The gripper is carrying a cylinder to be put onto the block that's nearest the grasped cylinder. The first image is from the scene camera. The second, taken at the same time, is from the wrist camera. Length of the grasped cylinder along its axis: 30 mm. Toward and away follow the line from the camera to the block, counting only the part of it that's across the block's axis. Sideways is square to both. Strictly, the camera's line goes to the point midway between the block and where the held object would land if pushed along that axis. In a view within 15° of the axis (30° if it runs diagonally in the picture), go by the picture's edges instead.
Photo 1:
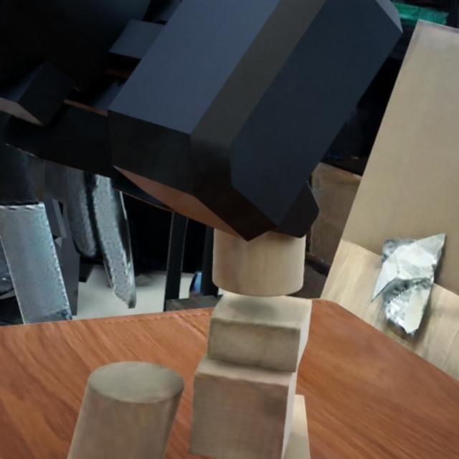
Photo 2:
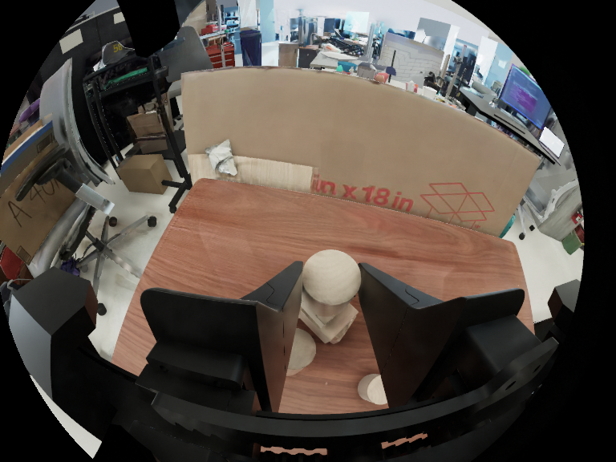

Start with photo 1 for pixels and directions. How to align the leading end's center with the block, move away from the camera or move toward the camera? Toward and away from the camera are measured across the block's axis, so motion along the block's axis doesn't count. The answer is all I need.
Away

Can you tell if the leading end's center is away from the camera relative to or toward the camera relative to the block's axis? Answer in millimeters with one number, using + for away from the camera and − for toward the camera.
-1.1

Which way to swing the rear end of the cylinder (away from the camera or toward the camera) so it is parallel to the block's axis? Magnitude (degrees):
1.1 degrees toward
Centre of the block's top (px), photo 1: [262, 306]
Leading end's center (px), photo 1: [257, 283]
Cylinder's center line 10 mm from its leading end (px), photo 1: [259, 253]
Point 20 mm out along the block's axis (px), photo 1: [268, 247]
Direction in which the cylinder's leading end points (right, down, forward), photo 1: [-0.05, 0.97, 0.25]
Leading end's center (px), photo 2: [326, 293]
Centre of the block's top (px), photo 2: [325, 293]
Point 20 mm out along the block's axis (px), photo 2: [330, 283]
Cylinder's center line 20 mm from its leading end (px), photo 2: [330, 282]
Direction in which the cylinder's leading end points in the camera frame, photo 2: [-0.03, 0.55, 0.83]
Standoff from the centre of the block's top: 8.2 mm
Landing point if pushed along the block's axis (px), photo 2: [324, 297]
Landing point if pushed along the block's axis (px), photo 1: [255, 307]
